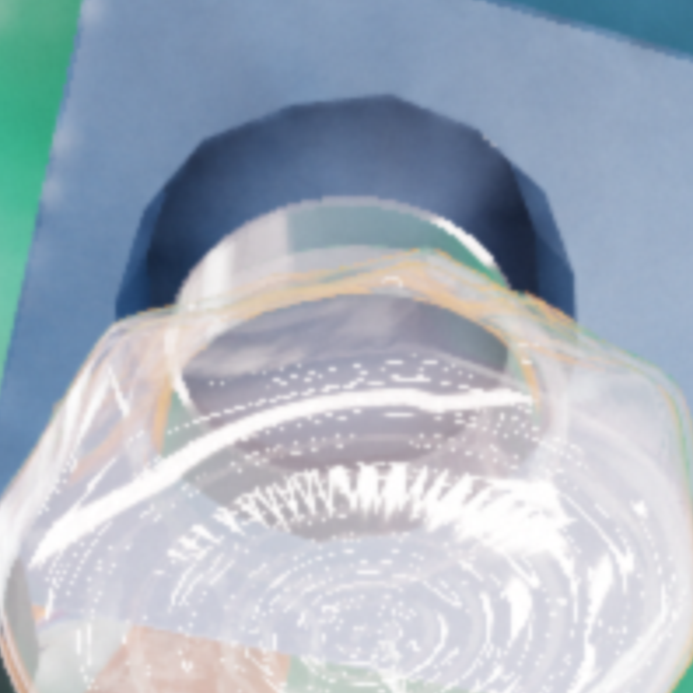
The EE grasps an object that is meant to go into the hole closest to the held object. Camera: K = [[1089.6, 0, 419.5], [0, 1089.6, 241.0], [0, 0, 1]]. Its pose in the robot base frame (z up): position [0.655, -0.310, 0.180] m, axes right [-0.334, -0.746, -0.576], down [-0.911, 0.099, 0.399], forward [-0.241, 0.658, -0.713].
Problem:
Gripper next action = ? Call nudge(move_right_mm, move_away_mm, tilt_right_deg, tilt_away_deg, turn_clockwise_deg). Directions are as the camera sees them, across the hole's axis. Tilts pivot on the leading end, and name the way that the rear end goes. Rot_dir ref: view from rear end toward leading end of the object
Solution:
nudge(0.9, 0.0, 1, -18, 0)

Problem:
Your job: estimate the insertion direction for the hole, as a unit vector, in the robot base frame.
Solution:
[0.00, 0.69, -0.73]

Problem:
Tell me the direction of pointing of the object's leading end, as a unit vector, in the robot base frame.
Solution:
[0.30, 0.58, -0.76]

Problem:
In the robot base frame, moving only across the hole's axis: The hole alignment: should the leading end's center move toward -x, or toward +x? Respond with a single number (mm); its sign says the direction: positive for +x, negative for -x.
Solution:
-0.3
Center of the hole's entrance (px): (351, 329)
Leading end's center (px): (345, 350)
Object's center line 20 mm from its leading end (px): (354, 467)
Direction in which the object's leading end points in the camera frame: [-0.10, -0.51, 0.85]
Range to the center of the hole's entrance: 13.8 cm
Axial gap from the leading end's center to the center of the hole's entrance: 8.2 mm
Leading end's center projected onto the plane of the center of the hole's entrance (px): (344, 329)
